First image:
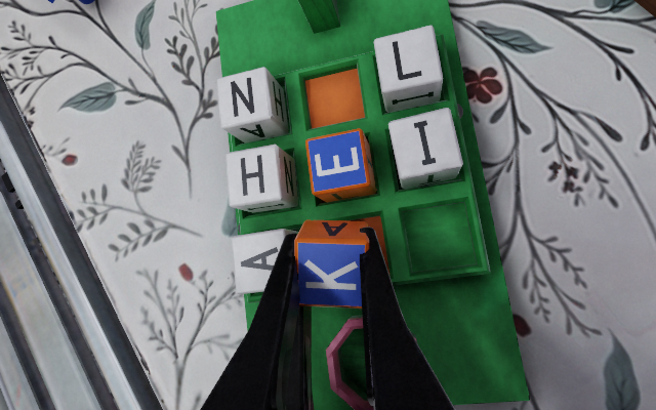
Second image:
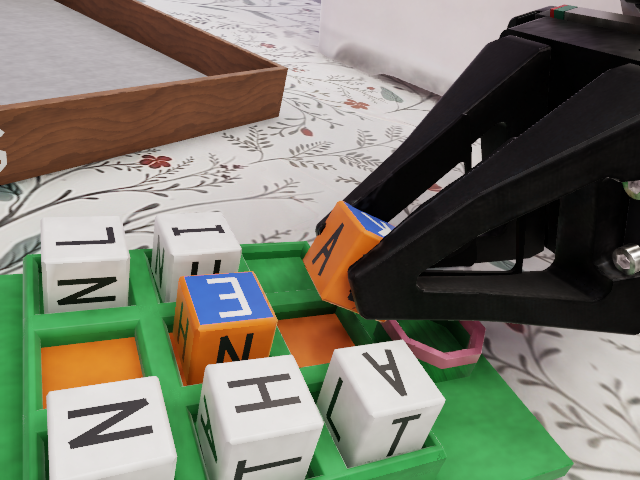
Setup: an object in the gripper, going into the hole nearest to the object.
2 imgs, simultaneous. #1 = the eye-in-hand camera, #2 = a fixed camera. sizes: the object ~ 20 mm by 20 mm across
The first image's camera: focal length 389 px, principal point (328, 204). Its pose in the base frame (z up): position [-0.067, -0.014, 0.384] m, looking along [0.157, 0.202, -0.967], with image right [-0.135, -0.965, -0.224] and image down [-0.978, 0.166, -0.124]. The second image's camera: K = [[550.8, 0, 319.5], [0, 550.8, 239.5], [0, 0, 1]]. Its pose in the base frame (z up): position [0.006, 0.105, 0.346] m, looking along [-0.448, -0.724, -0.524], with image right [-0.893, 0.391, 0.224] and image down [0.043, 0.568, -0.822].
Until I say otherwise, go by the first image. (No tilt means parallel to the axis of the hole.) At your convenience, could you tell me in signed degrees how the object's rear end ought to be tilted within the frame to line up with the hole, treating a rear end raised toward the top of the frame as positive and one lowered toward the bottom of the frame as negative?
+20.2°
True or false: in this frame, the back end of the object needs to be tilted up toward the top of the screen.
True
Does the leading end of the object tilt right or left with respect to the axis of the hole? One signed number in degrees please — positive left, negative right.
7.8
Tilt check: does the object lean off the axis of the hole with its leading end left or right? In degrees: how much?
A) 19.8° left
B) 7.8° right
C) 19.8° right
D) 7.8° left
D
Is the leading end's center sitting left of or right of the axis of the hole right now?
left
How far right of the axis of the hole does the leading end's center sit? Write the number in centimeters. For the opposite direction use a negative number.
-0.36
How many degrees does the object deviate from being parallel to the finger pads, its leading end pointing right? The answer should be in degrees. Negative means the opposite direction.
0.1
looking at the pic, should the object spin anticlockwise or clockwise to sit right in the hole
anticlockwise
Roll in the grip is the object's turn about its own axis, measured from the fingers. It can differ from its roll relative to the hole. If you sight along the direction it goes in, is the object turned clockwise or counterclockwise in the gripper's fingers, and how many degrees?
Clockwise, 6.1 degrees
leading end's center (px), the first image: (335, 250)
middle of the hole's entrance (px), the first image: (354, 248)
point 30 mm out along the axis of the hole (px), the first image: (337, 247)
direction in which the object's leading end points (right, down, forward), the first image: [0.08, -0.22, 0.97]
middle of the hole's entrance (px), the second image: (321, 329)
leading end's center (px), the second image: (341, 292)
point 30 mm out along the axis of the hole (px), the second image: (348, 241)
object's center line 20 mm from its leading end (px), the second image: (382, 228)
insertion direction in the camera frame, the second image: [-0.22, 0.82, 0.52]
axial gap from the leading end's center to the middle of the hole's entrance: 1.65 cm
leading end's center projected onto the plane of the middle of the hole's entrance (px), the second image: (326, 338)
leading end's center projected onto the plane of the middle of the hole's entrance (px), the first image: (344, 250)
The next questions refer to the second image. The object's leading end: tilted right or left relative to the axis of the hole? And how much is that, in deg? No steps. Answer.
left, 14.1°
